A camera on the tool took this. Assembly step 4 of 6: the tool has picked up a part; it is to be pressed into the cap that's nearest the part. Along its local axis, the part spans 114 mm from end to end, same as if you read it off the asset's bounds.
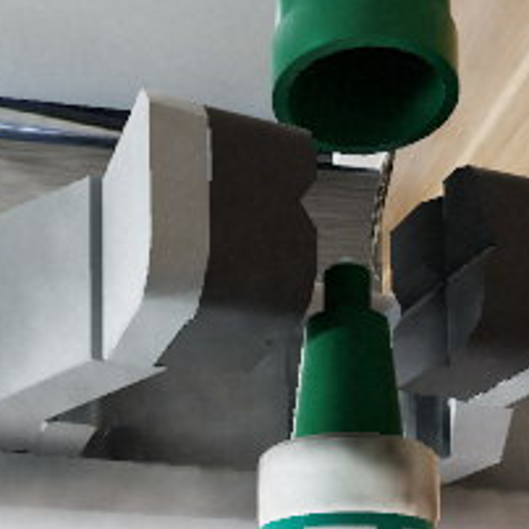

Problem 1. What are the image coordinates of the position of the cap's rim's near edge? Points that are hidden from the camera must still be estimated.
(364, 45)

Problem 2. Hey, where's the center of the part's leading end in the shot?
(346, 254)

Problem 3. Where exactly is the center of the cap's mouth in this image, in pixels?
(364, 100)

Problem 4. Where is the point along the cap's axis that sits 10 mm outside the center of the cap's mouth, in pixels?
(367, 201)

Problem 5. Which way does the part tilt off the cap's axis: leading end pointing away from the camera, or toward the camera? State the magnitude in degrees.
Away, 1 degree

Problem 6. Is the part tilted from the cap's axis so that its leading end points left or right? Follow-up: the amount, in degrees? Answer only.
Right, 1 degree

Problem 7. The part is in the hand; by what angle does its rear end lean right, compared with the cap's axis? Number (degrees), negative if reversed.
-1

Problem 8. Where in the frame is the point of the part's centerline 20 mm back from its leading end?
(348, 457)

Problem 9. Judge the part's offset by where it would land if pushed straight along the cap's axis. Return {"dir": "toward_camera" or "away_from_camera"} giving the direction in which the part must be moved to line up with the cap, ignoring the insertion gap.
{"dir": "toward_camera"}

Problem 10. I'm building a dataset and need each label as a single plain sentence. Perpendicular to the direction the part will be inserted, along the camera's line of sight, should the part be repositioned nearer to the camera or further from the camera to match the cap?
It should be repositioned nearer to the camera.

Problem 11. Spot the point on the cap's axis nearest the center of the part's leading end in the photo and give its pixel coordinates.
(368, 237)

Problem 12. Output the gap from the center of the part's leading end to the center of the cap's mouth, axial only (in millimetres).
13 mm
